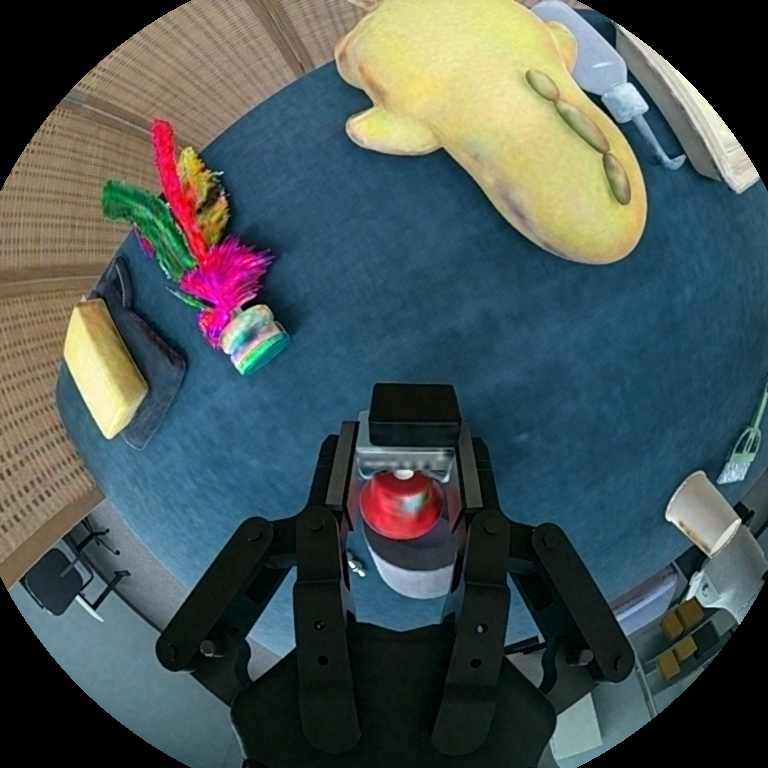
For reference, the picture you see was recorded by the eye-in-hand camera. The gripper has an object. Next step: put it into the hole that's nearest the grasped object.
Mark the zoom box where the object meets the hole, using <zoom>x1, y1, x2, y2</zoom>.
<zoom>290, 330, 580, 620</zoom>
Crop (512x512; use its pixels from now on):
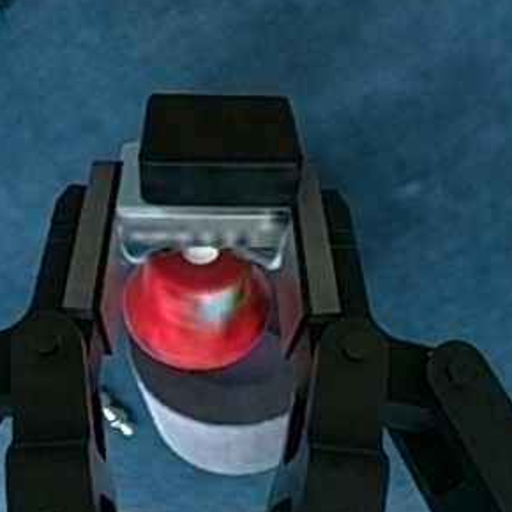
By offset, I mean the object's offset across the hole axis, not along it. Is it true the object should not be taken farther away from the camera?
No
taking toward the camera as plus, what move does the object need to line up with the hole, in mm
-4.0 mm
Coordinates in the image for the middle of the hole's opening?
(235, 328)
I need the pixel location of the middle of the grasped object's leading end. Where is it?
(196, 309)
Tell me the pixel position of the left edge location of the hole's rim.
(169, 335)
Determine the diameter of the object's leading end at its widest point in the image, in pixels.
141 px
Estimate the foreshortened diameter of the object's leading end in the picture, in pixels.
115 px
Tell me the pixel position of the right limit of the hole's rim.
(300, 318)
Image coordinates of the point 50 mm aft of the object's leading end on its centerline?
(203, 177)
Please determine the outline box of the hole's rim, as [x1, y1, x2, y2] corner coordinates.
[169, 277, 301, 386]
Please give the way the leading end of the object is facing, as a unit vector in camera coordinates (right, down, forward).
[0.01, 0.83, 0.55]
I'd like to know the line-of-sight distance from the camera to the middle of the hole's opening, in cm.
16.7 cm
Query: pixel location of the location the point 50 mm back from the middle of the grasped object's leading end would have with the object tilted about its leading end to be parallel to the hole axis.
(174, 177)
